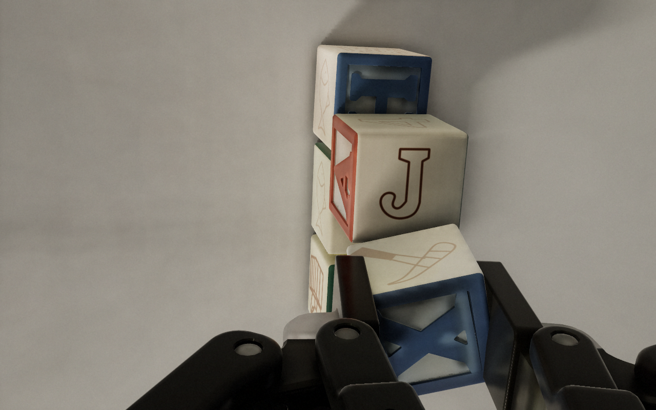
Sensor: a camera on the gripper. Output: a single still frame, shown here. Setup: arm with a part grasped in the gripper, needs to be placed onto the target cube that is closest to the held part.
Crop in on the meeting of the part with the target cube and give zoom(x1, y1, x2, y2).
zoom(270, 140, 540, 410)
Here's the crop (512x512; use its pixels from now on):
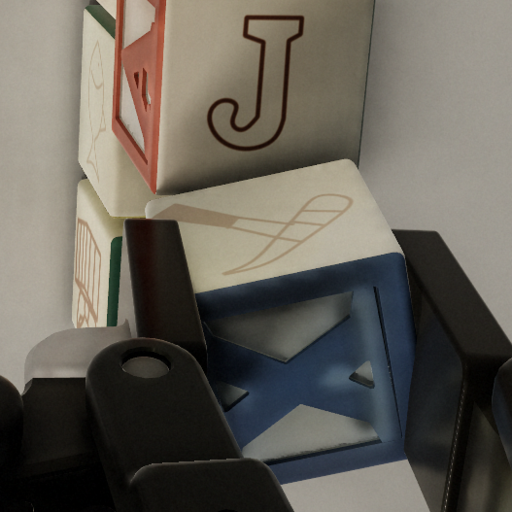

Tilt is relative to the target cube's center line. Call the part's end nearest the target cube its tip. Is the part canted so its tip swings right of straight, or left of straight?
Right

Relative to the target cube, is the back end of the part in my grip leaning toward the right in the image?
No

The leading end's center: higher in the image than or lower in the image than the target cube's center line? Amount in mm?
2.7 mm lower

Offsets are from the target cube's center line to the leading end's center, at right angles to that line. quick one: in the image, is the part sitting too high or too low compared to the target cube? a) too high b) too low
b

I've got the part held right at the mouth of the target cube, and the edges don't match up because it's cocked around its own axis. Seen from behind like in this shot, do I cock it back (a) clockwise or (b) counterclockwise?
a

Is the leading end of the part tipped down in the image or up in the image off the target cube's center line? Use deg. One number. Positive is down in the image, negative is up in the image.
-3

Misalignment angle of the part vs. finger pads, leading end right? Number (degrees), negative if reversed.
0

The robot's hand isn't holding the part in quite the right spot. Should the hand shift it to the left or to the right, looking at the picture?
It should shift it to the left.

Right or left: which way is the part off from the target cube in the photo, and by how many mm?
Right, 0.8 mm

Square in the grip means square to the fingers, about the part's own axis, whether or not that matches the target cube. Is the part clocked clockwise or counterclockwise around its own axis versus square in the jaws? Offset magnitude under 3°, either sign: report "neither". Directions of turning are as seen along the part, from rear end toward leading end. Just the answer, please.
Counterclockwise
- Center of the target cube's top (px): (198, 174)
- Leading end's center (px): (265, 268)
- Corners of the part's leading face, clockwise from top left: (142, 198), (353, 153), (382, 334), (182, 376)
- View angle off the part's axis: 28°
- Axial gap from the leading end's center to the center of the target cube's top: 32.9 mm
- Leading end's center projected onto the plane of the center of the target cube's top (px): (202, 189)
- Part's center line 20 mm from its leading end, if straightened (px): (314, 330)
